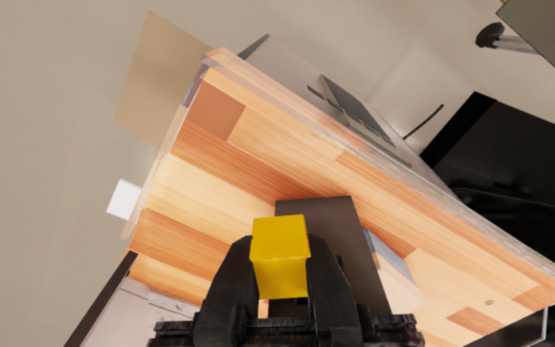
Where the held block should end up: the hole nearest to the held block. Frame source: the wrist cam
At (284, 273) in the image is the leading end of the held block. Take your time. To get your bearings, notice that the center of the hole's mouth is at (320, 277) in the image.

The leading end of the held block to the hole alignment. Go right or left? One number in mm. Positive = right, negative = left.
19.4
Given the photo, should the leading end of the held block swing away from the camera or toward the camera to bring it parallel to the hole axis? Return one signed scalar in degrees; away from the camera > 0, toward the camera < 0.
1
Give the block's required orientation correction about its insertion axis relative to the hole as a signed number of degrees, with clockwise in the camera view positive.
2°
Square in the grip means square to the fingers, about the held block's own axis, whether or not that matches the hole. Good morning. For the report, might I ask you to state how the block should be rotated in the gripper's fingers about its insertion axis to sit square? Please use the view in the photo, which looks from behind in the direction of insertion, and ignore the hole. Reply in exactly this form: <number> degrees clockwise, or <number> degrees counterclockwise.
2 degrees clockwise
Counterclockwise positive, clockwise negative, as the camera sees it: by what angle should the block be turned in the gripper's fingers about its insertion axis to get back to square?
-2°
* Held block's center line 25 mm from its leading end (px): (280, 241)
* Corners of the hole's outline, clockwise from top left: (293, 257), (341, 254), (352, 303), (295, 305)
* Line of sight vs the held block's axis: 38°
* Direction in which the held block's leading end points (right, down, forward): [0.10, 0.86, 0.50]
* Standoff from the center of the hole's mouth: 4.2 mm
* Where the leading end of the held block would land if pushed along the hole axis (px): (285, 278)
